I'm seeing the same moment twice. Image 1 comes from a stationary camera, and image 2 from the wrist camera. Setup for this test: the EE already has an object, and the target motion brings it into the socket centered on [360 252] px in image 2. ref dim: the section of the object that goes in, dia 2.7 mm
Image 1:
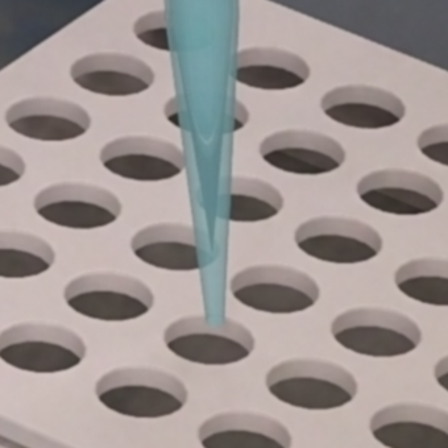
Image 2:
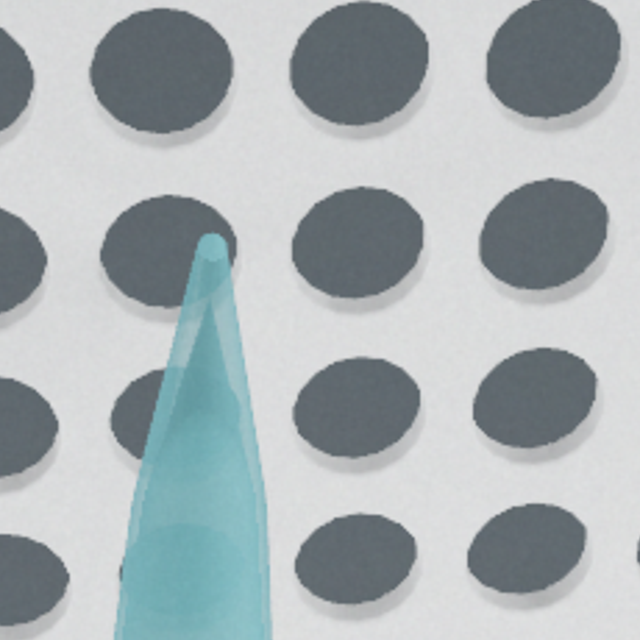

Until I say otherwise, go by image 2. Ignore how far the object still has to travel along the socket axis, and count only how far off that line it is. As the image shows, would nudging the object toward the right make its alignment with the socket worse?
No
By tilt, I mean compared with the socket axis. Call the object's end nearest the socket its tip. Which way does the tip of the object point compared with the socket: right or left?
Right
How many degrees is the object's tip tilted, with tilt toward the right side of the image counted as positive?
5°
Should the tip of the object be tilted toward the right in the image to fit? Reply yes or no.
no
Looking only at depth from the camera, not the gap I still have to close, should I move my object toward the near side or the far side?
Toward the far side.
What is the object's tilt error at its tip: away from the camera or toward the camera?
The tip is off by 6° away from the camera.
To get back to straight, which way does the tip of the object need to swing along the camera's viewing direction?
Toward the camera
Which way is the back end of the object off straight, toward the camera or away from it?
Toward the camera, by 6°.
